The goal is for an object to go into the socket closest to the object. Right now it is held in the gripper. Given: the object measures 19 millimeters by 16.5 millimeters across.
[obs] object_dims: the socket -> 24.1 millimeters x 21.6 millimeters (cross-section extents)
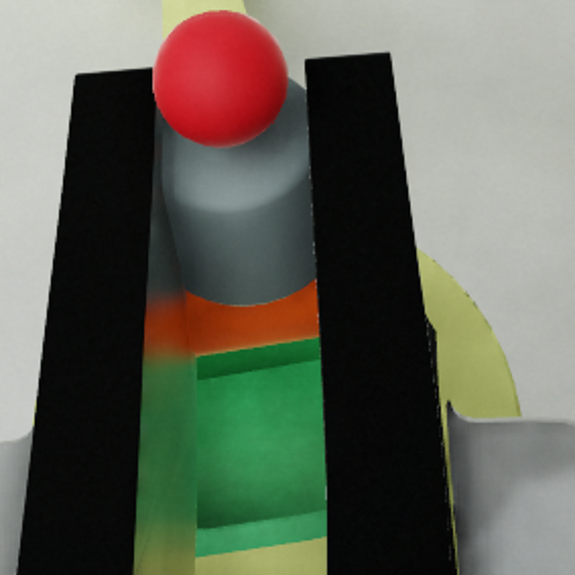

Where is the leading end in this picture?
[258, 272]

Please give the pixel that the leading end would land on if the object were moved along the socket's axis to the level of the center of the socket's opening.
[271, 402]

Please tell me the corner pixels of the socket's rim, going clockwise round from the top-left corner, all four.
[145, 328], [365, 292], [417, 494], [165, 538]

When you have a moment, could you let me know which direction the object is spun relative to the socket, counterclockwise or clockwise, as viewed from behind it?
Clockwise

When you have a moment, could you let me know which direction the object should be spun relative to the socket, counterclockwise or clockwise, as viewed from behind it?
Counterclockwise

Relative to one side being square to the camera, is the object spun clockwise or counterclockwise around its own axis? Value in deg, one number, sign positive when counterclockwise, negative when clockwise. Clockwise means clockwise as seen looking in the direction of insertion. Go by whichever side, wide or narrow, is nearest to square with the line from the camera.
-3

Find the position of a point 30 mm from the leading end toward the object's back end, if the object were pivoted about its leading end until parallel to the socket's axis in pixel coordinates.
[235, 37]

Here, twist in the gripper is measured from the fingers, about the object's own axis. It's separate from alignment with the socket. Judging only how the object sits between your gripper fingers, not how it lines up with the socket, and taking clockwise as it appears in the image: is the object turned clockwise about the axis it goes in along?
No

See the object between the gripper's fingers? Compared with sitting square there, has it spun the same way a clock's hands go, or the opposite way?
It has spun the opposite way to a clock's hands, by 6°.

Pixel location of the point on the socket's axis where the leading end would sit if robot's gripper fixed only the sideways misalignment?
[260, 276]

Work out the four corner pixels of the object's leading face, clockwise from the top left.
[153, 215], [345, 184], [378, 337], [162, 371]

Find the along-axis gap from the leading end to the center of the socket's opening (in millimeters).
24 mm

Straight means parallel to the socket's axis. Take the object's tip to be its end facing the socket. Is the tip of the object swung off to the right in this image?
Yes.

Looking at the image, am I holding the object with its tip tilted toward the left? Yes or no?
No

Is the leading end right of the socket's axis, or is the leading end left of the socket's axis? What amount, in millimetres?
0 mm

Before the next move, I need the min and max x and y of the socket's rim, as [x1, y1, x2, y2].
[145, 292, 417, 538]

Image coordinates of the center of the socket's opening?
[272, 406]

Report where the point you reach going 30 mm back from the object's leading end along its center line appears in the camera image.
[212, 39]

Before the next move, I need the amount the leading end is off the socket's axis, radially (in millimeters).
0 mm
